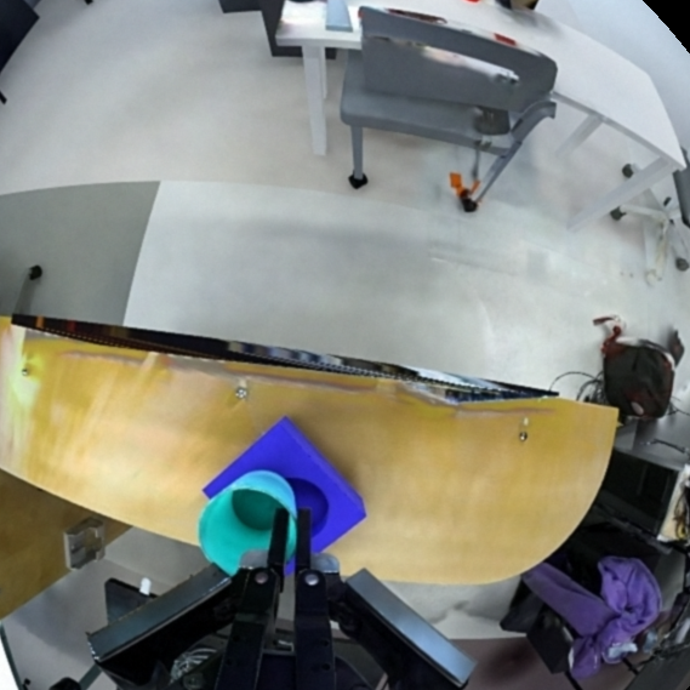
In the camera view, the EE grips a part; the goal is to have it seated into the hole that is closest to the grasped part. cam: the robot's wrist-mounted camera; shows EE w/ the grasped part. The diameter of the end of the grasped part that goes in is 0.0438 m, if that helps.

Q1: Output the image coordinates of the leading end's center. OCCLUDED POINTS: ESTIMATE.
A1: (262, 501)

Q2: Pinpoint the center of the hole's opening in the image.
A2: (293, 511)

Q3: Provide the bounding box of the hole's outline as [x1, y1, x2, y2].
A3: [258, 477, 329, 542]

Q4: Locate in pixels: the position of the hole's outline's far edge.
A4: (281, 539)

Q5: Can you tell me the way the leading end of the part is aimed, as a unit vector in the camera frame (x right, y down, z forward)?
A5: [0.10, 0.12, 0.99]

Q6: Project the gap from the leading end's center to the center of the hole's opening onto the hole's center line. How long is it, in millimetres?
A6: 4 mm

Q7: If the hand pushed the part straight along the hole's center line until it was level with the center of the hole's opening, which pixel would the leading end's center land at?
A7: (263, 499)

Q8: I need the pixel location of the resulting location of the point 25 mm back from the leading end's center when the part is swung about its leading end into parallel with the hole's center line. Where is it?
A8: (254, 515)

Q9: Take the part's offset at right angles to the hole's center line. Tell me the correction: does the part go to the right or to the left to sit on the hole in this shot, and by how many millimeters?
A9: To the right, 21 millimeters

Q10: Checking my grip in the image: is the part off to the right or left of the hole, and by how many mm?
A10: Left, 21 mm

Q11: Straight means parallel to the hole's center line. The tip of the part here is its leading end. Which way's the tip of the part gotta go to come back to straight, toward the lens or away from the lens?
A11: Toward

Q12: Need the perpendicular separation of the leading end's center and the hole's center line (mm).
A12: 21
